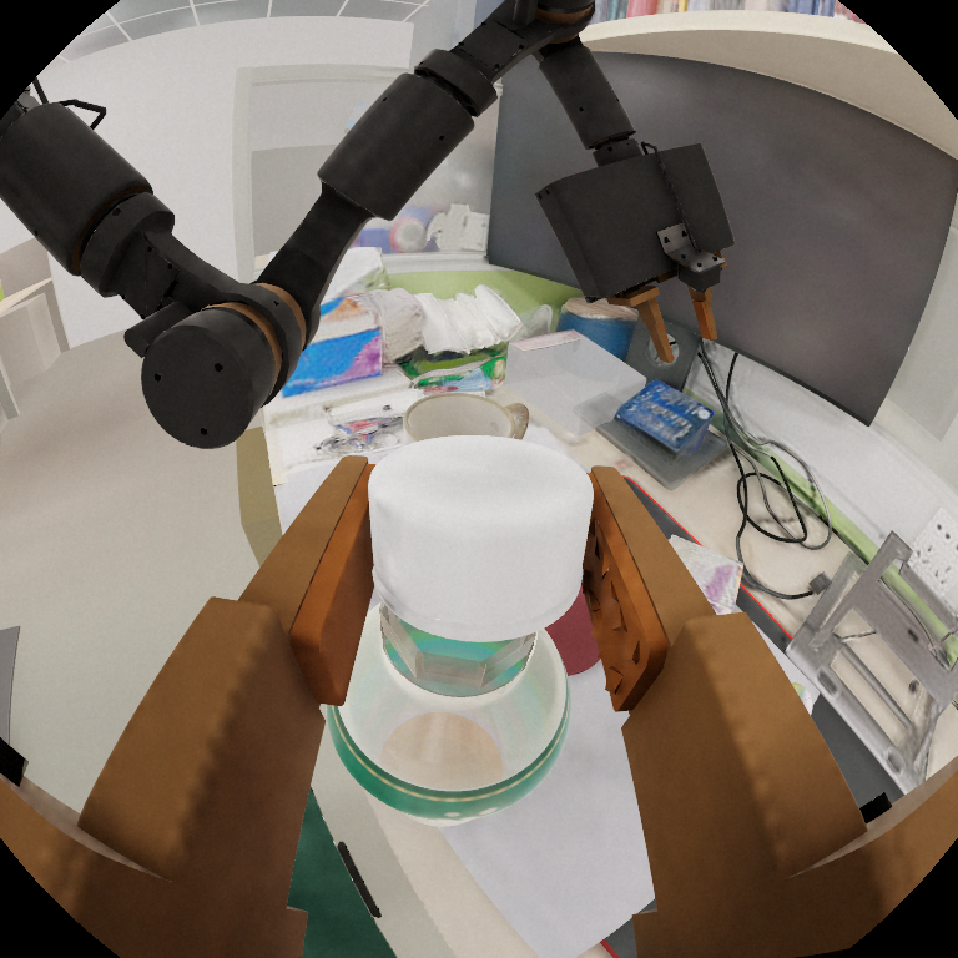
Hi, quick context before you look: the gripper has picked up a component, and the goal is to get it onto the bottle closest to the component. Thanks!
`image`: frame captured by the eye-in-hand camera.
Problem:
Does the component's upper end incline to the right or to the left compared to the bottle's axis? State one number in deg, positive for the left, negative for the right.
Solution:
5
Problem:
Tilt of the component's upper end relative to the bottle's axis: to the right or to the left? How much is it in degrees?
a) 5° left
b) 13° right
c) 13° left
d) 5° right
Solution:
a
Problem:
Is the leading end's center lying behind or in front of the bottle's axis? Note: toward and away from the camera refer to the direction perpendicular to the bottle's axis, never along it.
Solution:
Behind
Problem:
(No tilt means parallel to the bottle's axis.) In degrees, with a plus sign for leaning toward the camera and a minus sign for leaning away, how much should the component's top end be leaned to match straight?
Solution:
+15°
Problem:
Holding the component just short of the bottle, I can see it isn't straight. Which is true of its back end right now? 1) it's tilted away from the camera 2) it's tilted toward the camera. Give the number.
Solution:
1
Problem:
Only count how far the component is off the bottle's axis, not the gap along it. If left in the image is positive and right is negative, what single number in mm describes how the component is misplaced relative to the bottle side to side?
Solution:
-2 mm
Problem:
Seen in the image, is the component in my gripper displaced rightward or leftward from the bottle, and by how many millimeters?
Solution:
Rightward, 2 mm
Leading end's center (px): (477, 568)
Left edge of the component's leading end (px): (377, 558)
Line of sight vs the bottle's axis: 33°
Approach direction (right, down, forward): [-0.10, 0.76, 0.65]
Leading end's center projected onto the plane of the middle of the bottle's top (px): (474, 585)
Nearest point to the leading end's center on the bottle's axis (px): (463, 579)
